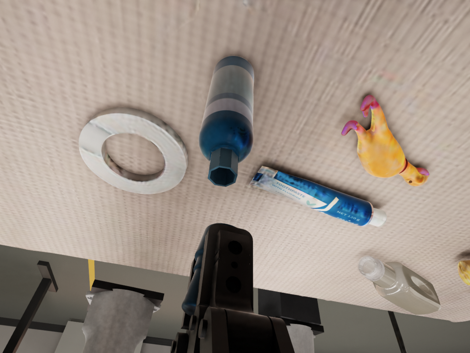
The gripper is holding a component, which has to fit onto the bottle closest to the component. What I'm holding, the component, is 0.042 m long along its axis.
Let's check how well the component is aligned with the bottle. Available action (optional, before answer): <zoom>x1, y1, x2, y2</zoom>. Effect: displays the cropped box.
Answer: <zoom>170, 140, 290, 260</zoom>
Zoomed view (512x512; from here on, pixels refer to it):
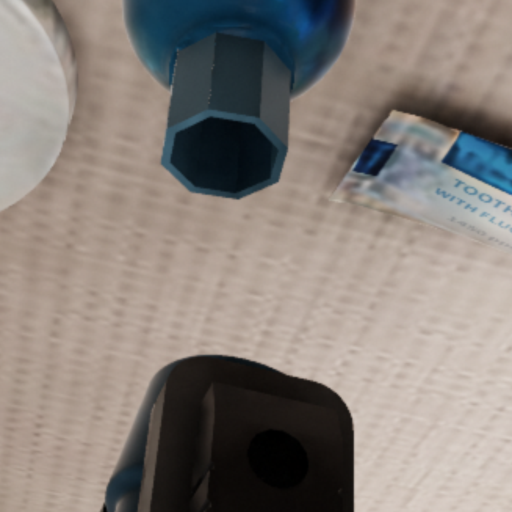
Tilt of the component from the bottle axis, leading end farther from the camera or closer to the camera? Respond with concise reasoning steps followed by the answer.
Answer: If it were straight, the component would be seen about 59° from end-on
It's seen about 56° from end-on
Its rear end leans 59 - 56 = 3° closer to the camera, so its leading end points farther from the camera
Final answer: farther
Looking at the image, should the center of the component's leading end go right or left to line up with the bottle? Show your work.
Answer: Leading end at [239, 411], bottle at [222, 156]
Gap along the axis ≈ 37.2 mm
Pushed straight on, it lands at [255, 194]
Its miss has a component of 35.7 px right
Scale that way ≈ 6.74 px/mm
Offset = 35.7 / 6.74 = 5.3 mm
Final answer: left
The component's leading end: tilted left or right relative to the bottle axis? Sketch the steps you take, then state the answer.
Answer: Leading end at [239, 411]
10 mm back along its center line: [217, 477]
If it were straight, that would be at [233, 483]
The difference has a component of 16.5 px left
At about 8.16 px/mm, that's 16.5 / 8.16 = 2.0 mm
Its rear end leans asin(2.0 / 10) = 12° that way, so its leading end points right
Final answer: right
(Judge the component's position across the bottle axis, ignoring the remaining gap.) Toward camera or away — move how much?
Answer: 7.7 mm toward the camera.
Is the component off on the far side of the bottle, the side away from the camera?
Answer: Yes
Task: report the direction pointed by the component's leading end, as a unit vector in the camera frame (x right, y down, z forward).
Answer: [0.24, -0.65, 0.73]
